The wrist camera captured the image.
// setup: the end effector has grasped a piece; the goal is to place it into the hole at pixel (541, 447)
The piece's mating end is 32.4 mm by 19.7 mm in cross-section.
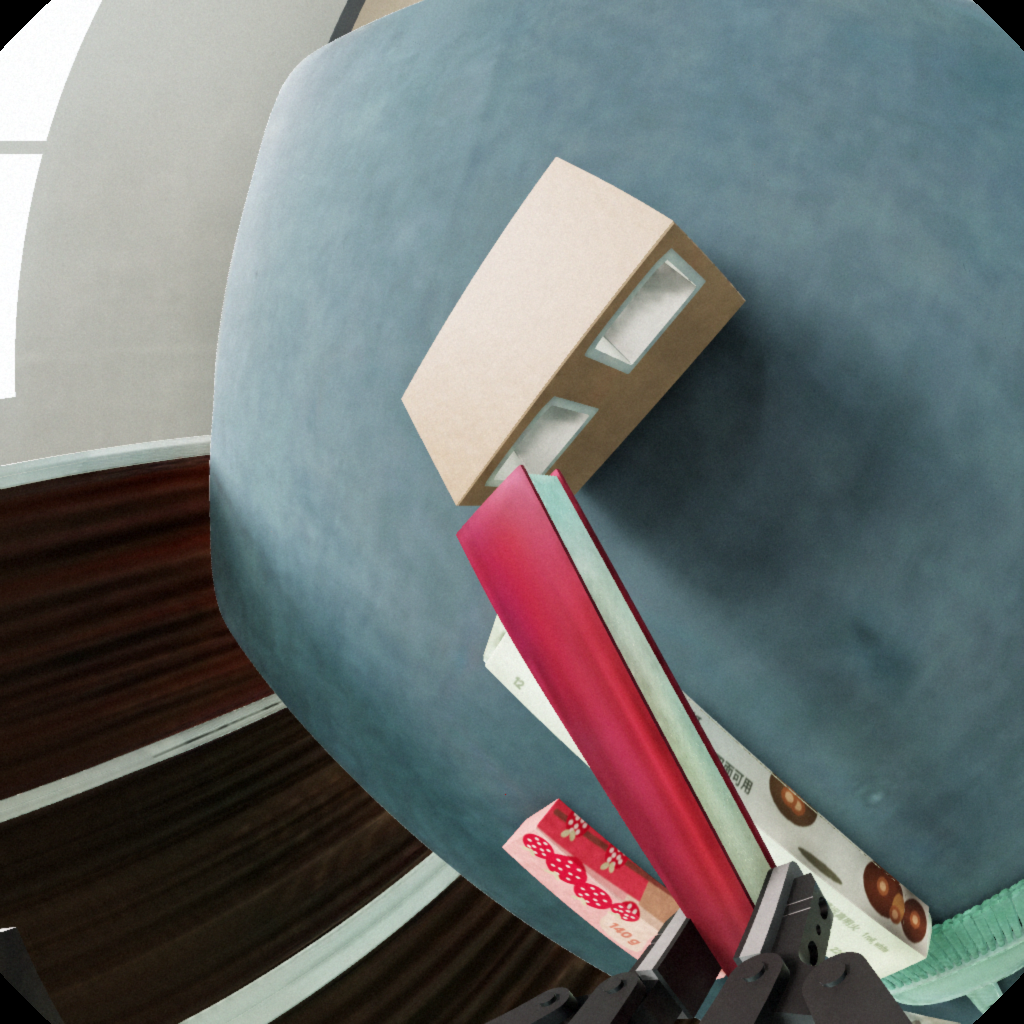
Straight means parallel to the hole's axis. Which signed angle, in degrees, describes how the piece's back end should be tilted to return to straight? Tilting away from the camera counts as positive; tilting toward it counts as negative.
-3.4°
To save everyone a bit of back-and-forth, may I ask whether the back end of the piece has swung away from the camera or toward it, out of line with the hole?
Away
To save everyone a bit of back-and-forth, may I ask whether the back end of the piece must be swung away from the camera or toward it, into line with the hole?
Toward
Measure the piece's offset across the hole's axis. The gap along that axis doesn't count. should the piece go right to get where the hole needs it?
yes
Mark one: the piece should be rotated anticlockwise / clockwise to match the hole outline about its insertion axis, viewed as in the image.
anticlockwise
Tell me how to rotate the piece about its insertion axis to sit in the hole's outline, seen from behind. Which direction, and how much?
Counterclockwise, 2.9 degrees
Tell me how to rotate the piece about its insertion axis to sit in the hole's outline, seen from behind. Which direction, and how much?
Counterclockwise, 2.9 degrees
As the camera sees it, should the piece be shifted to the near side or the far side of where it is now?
the far side
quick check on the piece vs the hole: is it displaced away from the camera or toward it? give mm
toward the camera, 15 mm
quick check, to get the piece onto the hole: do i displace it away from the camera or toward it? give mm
away from the camera, 15 mm
